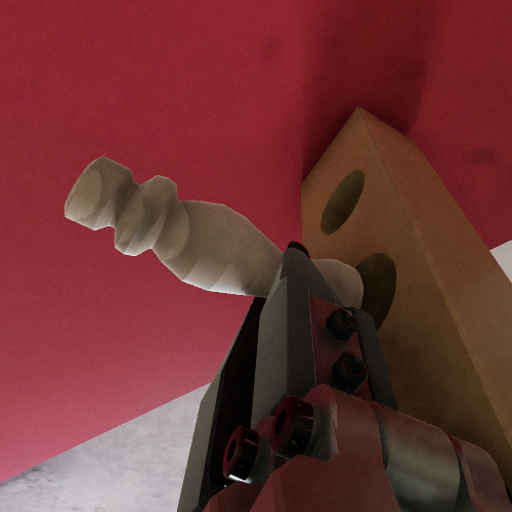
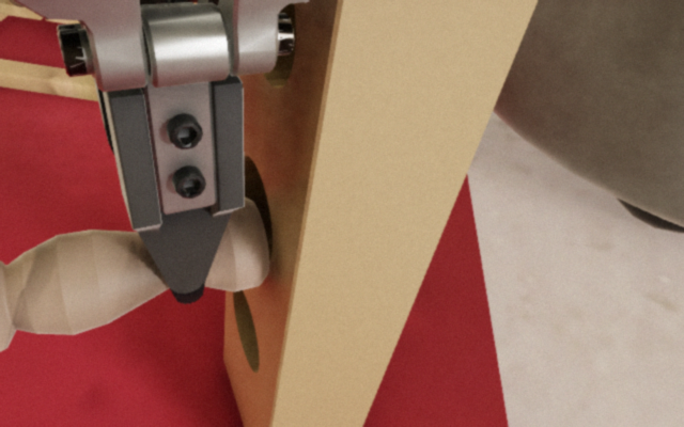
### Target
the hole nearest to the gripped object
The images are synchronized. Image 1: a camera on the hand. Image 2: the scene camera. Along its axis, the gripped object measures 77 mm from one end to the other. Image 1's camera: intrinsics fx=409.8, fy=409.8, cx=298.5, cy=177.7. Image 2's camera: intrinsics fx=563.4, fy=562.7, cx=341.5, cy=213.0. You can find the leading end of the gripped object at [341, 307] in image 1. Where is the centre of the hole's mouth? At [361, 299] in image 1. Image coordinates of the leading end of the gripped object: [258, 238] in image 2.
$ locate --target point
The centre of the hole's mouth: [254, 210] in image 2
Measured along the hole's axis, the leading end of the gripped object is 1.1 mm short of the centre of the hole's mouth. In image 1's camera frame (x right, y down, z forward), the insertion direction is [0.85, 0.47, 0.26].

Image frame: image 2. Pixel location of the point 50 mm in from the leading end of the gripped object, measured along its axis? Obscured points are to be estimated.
[33, 280]
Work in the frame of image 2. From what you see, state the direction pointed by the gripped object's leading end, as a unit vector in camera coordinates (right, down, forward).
[0.92, -0.17, 0.36]
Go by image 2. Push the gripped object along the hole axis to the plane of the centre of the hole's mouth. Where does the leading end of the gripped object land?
[262, 237]
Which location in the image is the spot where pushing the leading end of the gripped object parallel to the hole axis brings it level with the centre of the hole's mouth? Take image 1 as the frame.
[345, 309]
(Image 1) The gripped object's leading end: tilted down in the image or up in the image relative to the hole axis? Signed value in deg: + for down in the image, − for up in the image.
1.2
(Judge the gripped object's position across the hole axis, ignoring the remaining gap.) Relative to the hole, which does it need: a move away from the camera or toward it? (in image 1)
toward
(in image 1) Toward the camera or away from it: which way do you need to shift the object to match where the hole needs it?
Toward
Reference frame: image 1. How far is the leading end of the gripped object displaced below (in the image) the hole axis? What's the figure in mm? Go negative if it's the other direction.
4.3
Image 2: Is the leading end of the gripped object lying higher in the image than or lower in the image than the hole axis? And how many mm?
Lower, 7.1 mm
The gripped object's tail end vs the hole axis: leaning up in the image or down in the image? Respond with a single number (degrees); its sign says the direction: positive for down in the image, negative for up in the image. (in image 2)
0.0
